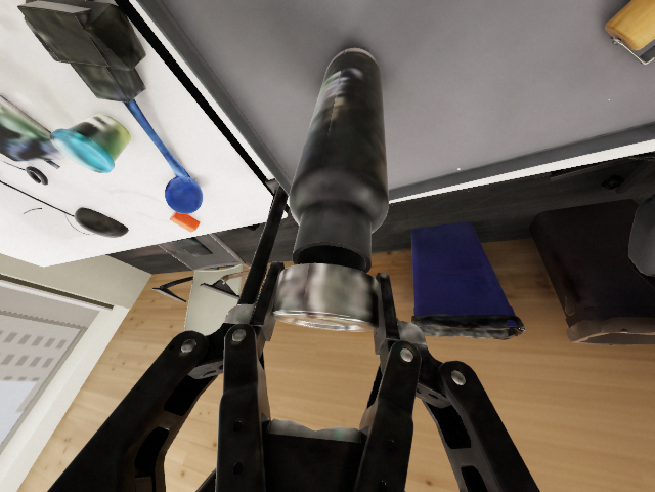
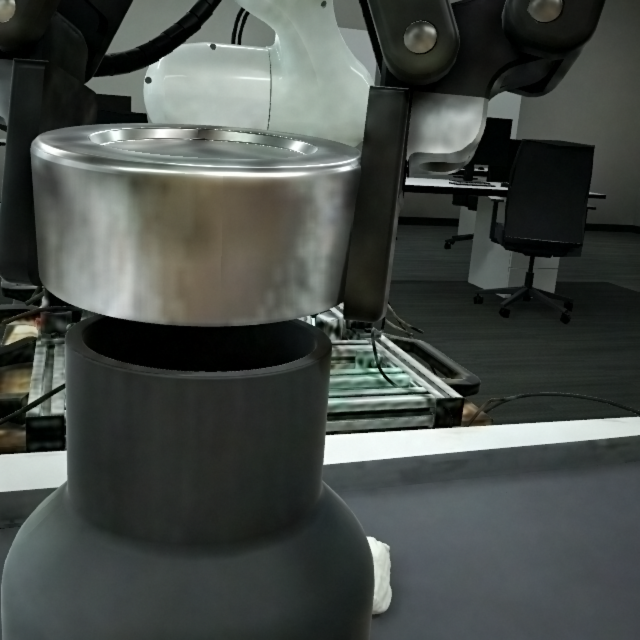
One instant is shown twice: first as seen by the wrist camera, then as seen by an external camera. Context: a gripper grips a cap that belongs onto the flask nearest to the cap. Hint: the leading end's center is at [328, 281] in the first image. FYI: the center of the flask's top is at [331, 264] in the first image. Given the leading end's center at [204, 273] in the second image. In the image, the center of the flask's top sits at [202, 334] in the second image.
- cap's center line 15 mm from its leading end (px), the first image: [326, 308]
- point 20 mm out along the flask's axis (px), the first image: [327, 296]
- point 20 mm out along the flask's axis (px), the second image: [205, 226]
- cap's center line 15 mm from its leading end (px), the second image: [205, 190]
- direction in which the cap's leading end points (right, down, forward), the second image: [-0.07, 0.94, 0.34]
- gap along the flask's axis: 11.4 mm
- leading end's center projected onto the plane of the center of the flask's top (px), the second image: [202, 333]
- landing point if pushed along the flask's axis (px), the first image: [330, 264]
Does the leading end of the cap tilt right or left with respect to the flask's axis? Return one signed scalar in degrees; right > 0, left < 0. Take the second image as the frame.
1.0
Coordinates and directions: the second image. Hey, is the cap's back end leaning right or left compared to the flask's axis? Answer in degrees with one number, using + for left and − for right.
1.0
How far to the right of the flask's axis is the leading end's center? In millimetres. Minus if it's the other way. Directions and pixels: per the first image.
-0.1
